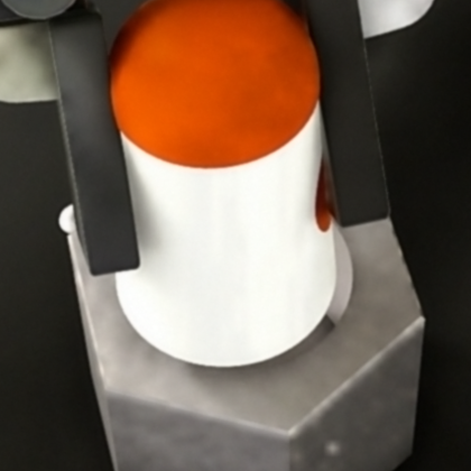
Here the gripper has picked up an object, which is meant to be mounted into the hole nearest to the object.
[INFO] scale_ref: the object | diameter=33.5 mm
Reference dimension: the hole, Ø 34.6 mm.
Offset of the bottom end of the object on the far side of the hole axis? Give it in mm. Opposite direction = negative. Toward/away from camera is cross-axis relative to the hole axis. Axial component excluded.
-6
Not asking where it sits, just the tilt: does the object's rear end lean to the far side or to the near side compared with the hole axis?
far side
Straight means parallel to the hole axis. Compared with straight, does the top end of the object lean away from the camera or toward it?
away
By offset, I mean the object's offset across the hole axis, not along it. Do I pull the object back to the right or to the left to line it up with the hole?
right
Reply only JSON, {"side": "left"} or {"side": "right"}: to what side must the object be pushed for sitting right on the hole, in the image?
{"side": "right"}
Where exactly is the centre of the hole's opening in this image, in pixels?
(242, 274)
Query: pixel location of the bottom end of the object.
(226, 278)
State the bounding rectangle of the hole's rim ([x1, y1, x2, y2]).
[133, 184, 352, 369]
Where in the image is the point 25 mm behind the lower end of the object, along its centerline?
(219, 176)
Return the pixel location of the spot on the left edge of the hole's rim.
(133, 280)
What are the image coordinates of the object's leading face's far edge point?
(221, 192)
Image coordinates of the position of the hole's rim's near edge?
(247, 369)
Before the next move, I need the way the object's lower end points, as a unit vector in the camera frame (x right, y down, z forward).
[0.10, 0.59, 0.80]
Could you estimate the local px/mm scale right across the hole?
6.3
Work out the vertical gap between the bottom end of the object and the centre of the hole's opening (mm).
8 mm
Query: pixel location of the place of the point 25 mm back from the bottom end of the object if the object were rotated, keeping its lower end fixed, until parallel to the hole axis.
(220, 186)
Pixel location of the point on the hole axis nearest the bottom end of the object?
(241, 246)
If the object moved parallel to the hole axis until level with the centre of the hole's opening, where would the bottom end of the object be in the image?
(227, 306)
